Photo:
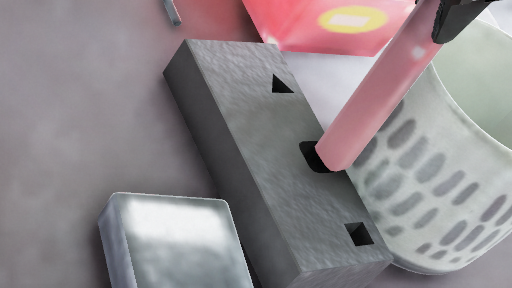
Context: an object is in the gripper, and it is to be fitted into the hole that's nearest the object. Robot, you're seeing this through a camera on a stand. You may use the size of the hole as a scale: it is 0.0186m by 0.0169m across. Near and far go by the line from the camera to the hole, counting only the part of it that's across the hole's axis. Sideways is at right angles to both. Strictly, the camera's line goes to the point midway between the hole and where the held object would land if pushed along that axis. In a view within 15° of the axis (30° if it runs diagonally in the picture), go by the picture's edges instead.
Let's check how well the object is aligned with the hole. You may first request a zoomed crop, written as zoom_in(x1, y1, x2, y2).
zoom_in(260, 70, 410, 220)
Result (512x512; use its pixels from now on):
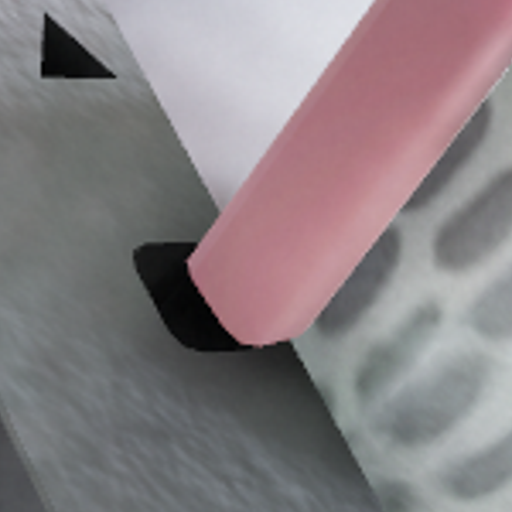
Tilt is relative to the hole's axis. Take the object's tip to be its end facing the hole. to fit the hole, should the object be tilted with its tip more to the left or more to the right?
left
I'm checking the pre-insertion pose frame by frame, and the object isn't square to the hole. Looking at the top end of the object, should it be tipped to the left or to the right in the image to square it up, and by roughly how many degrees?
To the right, about 4°
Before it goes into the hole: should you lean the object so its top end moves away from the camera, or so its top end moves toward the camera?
away
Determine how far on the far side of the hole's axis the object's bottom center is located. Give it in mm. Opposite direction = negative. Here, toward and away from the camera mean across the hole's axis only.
5.1
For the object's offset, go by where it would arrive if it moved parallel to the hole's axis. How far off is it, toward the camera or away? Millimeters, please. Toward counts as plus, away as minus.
-5.1 mm
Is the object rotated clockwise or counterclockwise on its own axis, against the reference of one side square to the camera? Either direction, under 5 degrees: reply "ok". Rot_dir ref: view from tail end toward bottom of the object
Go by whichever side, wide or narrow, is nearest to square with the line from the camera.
Clockwise
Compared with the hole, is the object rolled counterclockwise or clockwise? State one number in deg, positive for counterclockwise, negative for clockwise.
6
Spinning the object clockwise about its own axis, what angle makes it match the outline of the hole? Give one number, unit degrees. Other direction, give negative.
6
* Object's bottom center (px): [248, 293]
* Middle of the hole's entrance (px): [197, 296]
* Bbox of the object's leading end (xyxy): [187, 243, 308, 345]
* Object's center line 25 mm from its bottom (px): [333, 179]
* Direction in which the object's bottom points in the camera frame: [-0.40, 0.61, 0.68]
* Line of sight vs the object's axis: 49 degrees
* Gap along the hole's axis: 2.3 mm
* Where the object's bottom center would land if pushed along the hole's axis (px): [239, 304]
